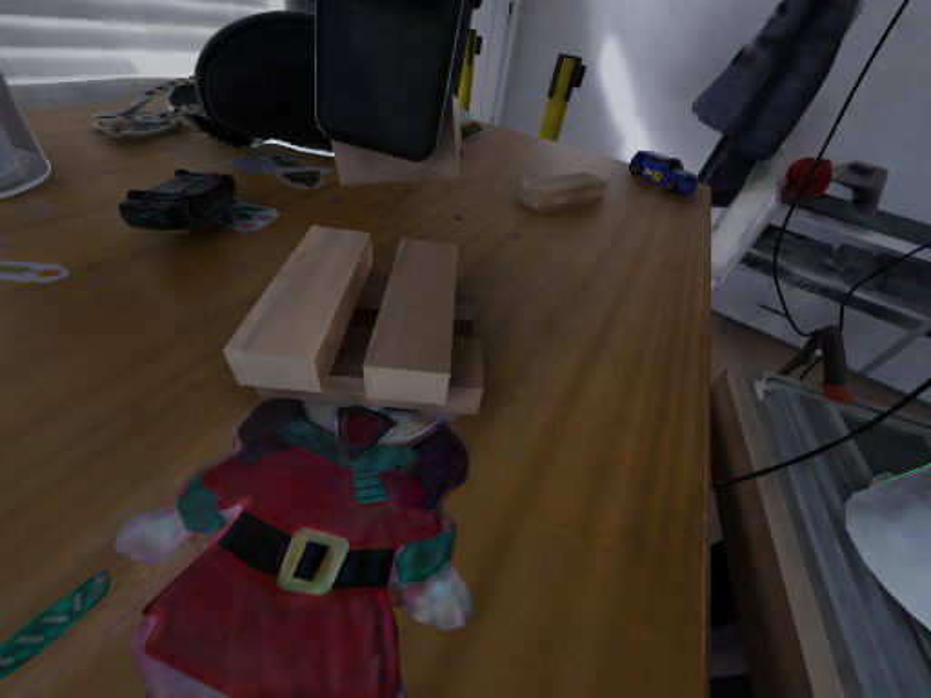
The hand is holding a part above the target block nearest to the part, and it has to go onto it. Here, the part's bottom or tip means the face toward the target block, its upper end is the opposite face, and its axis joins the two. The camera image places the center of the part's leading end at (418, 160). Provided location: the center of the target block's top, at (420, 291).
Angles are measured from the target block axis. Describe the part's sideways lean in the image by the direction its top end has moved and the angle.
Left, 9.7°

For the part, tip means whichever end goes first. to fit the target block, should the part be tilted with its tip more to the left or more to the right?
left

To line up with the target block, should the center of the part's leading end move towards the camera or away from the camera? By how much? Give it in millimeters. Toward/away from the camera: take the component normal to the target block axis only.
Towards, 10 mm

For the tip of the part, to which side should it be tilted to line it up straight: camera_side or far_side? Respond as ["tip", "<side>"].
["tip", "far_side"]

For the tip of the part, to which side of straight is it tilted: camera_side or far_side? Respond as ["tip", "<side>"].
["tip", "camera_side"]
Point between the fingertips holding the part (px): (401, 166)
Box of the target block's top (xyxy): [360, 236, 459, 375]
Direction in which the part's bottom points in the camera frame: [0.05, 0.83, 0.56]
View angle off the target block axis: 54.2°
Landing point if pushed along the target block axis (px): (414, 276)
